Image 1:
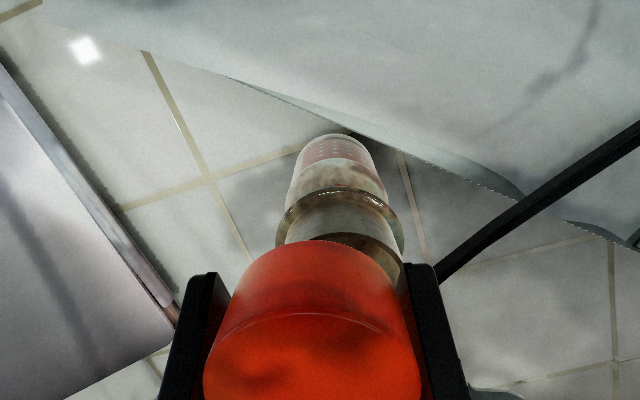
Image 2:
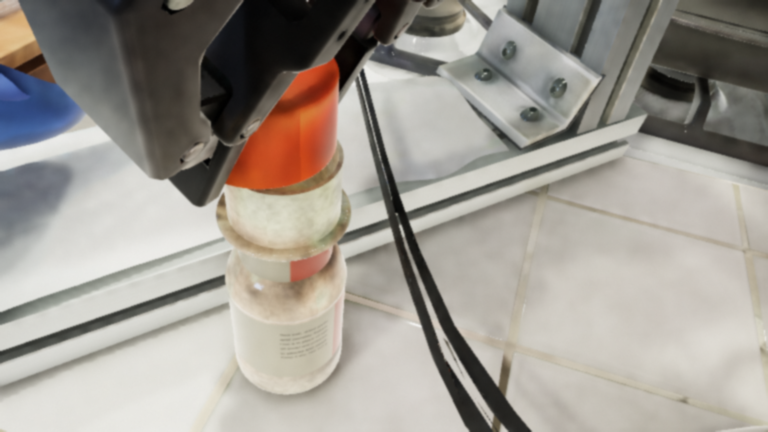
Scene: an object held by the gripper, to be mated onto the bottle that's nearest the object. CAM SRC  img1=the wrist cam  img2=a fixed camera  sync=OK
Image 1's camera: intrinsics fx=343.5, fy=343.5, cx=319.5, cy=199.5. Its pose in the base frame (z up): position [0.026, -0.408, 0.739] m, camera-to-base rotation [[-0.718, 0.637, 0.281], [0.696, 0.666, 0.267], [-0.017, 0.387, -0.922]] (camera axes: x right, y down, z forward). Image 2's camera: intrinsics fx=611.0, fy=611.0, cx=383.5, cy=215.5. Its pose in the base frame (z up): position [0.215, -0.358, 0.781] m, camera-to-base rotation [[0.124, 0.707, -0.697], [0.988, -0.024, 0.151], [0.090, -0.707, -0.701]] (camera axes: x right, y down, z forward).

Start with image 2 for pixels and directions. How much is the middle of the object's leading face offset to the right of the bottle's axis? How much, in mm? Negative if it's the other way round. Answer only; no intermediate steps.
-5.5
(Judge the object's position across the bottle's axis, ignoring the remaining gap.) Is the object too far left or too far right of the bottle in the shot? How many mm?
Left, 5.5 mm
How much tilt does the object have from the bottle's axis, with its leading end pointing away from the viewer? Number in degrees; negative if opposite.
0
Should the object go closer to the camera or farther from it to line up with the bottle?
Farther
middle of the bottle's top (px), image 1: (342, 290)
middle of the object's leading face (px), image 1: (315, 311)
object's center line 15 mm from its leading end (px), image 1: (313, 358)
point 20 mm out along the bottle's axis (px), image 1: (346, 345)
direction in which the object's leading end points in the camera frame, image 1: [0.02, -0.38, 0.92]
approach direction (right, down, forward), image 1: [0.02, -0.39, 0.92]
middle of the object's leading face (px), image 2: (263, 140)
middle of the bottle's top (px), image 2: (282, 153)
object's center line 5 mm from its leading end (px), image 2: (262, 127)
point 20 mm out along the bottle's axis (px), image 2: (281, 99)
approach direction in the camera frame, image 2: [-0.09, 0.71, 0.70]
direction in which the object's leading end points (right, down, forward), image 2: [-0.08, 0.71, 0.70]
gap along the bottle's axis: 9.1 mm
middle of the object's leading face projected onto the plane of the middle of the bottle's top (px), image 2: (264, 164)
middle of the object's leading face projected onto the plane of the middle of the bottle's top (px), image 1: (316, 289)
